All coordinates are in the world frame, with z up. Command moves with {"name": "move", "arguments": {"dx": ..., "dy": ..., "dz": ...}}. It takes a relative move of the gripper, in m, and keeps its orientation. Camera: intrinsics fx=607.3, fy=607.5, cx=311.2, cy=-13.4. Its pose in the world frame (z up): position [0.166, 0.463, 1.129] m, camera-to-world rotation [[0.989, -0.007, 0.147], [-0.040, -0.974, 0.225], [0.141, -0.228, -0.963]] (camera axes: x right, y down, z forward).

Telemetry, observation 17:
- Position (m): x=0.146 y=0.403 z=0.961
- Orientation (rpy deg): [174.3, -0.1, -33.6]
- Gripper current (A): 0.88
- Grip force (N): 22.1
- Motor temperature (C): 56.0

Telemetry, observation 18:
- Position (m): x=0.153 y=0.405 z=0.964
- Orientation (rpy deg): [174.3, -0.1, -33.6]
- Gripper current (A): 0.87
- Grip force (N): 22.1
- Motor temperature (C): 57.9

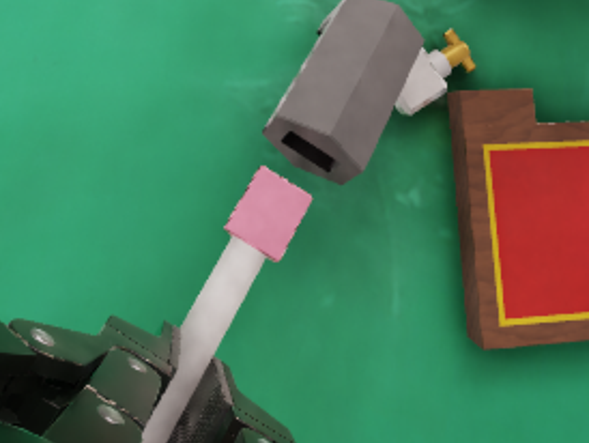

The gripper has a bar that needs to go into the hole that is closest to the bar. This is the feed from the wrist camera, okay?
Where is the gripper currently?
x=0.153 y=0.405 z=0.964
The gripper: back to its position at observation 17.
{"name": "move", "arguments": {"dx": -0.007, "dy": -0.002, "dz": -0.003}}
